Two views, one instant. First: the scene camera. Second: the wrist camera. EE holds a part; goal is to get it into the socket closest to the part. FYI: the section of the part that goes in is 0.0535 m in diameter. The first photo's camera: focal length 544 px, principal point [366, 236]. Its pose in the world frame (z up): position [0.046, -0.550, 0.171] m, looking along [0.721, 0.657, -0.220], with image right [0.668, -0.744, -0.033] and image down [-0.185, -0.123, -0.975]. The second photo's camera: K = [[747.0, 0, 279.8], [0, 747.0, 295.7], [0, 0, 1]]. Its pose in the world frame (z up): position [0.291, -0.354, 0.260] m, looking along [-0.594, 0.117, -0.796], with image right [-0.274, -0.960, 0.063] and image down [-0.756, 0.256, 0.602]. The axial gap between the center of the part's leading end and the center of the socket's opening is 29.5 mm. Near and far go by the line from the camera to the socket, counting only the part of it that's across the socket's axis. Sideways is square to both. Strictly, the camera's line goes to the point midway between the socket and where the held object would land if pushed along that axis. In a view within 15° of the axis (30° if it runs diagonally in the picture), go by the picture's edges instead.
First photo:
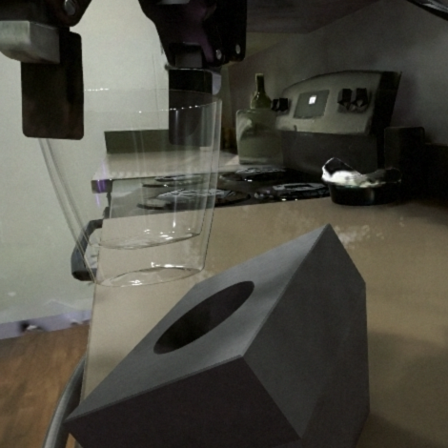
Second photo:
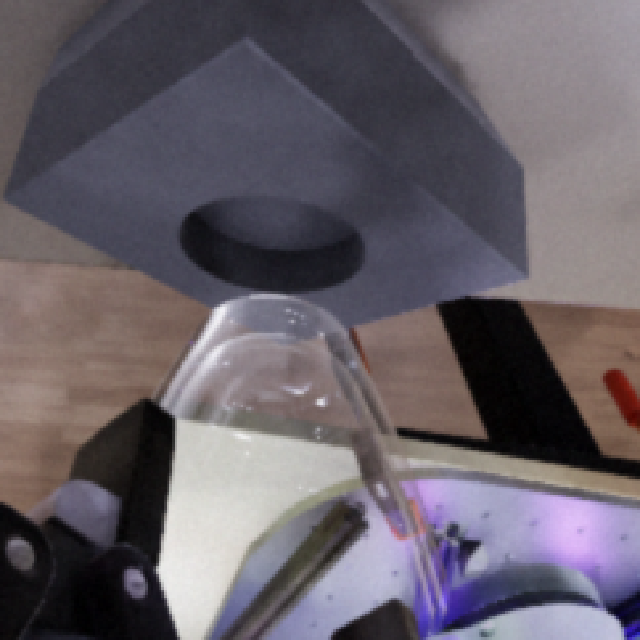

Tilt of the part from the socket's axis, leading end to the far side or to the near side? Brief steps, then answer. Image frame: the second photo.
If it were straight, the part would be seen about 68° from end-on
It's seen about 41° from end-on
Its rear end leans 68 - 41 = 27° to the near side, so its leading end points to the far side
So: far side
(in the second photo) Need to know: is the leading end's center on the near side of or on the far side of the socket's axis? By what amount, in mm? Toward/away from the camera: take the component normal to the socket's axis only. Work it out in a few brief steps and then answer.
The second photo: leading end at [269, 357], socket at [272, 249]
The first photo: leading end at [150, 276], socket at [204, 315]
Let g be the gap along the axis, d the offset away from the second photo's camera, and s the offset to the right in the second photo
s ≈ 3.1 mm
In the second photo it looks 30.1 mm out along the axis: 0.86 g + 0.5 d = 30.1
In the first photo it looks -9.1 mm across the axis (right is positive): -1.0 d + 0.02 s = -9.1
Solving: g = 29.7 mm, d = 9.2 mm
So: far side, 9.2 mm
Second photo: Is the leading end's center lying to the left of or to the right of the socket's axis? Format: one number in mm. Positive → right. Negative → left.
3.1
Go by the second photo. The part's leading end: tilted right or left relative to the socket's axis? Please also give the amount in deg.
left, 3°
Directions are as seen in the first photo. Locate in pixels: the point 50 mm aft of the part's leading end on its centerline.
[137, 163]
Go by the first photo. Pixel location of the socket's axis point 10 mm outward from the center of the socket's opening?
[192, 298]
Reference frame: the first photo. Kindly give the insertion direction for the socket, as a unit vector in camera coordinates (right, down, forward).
[0.48, 0.83, 0.29]
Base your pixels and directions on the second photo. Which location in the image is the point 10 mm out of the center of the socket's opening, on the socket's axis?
[268, 279]
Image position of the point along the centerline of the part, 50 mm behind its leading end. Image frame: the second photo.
[264, 500]
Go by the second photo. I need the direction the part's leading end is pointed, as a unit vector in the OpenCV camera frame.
[0.01, -0.59, 0.81]
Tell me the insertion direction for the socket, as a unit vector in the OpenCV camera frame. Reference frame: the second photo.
[0.10, -0.89, 0.45]
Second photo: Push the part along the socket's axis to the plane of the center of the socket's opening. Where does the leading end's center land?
[280, 266]
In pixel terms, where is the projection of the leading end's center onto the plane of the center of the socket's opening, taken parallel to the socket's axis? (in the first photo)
[188, 328]
